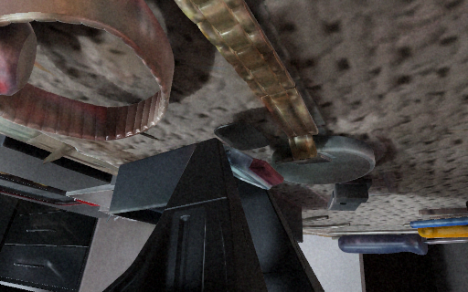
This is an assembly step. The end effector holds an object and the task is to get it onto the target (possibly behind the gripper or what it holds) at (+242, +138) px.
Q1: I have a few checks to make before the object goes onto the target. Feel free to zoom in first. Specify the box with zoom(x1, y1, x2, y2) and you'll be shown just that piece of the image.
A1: zoom(200, 70, 330, 200)
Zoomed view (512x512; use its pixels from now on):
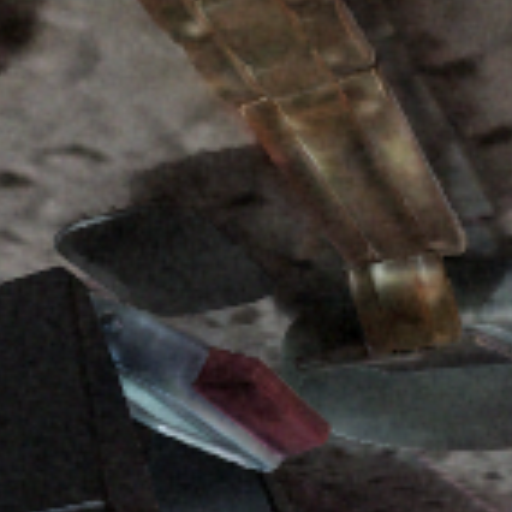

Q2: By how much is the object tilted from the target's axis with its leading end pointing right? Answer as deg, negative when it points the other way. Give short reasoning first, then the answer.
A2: Leading end at [170, 349]
10 mm back along its center line: [133, 423]
If it were straight, that would be at [167, 427]
The difference has a component of 34.1 px left
At about 8.44 px/mm, that's 34.1 / 8.44 = 4.0 mm
Its tail end leans asin(4.0 / 10) = 24° that way, so its leading end points right
Answer: 24

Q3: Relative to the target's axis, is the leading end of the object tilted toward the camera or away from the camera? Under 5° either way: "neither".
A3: toward

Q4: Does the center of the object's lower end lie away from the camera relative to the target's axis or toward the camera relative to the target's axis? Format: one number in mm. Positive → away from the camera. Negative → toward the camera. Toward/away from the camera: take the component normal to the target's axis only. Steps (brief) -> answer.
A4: Leading end at [170, 349], target at [168, 268]
Gap along the axis ≈ 14.8 mm
Pushed straight on, it lands at [175, 241]
Its miss has a component of 27.0 px toward the camera
Scale that way ≈ 3.54 px/mm
Offset = 27.0 / 3.54 = 7.6 mm
Answer: -7.6

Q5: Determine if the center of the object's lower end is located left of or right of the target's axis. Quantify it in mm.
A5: right, 0.7 mm

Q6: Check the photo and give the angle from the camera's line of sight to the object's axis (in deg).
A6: 80°

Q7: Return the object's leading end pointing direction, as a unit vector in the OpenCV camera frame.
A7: [0.45, -0.87, 0.20]

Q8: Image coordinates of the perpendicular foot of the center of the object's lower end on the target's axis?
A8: [163, 372]
